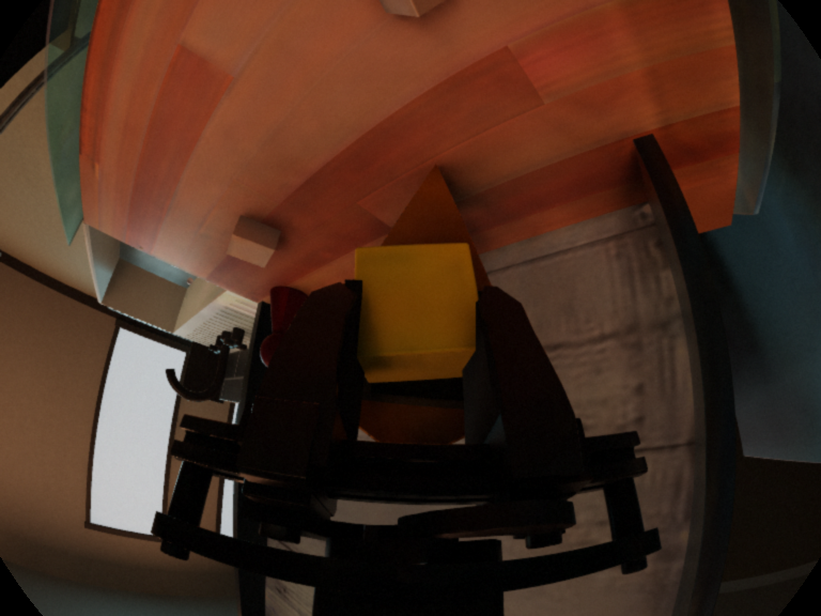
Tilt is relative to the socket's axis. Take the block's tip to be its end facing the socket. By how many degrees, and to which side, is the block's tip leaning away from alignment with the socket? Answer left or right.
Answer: 4 degrees, left
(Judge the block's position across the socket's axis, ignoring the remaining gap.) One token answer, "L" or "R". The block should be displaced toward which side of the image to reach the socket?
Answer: R
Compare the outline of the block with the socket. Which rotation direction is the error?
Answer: Counterclockwise
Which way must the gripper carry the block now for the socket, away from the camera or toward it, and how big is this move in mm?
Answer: Toward the camera, 2.3 mm.
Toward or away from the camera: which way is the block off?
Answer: Away from the camera
